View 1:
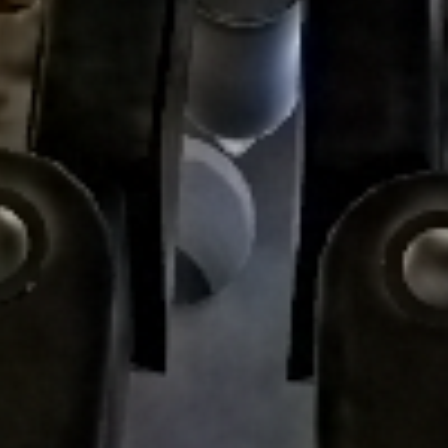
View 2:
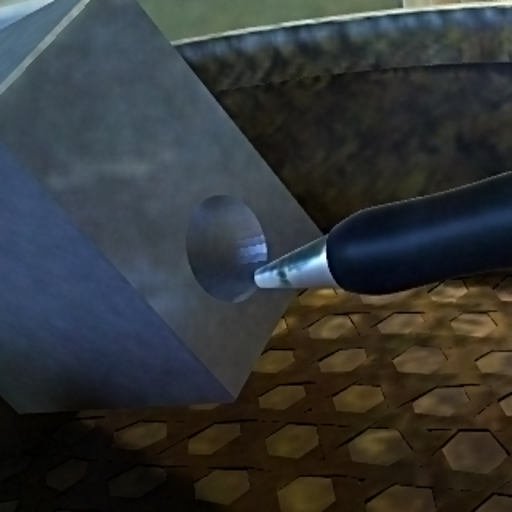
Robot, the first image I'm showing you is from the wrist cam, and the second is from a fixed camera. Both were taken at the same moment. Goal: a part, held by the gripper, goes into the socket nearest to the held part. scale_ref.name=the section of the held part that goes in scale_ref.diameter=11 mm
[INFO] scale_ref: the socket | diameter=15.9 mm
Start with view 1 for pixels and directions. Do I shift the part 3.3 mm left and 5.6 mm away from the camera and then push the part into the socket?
Not yet. That move goes the wrong way. Swing the part's back end 5 degrees right and 3 degrees away from the camera, pivoting on its leading end. Shift the part 3.3 mm left and 5.6 mm towards the camera. Then slide it straight in.
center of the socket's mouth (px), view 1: (170, 219)
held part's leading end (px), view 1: (235, 140)
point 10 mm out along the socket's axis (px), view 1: (181, 186)
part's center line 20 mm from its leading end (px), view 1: (238, 70)
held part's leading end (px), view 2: (260, 278)
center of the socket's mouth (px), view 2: (227, 248)
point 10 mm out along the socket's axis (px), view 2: (275, 238)
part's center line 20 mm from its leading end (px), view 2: (380, 250)
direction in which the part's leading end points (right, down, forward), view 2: [-0.75, 0.26, 0.61]
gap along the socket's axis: 9.9 mm
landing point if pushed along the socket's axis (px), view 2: (212, 286)
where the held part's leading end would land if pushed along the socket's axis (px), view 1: (223, 174)
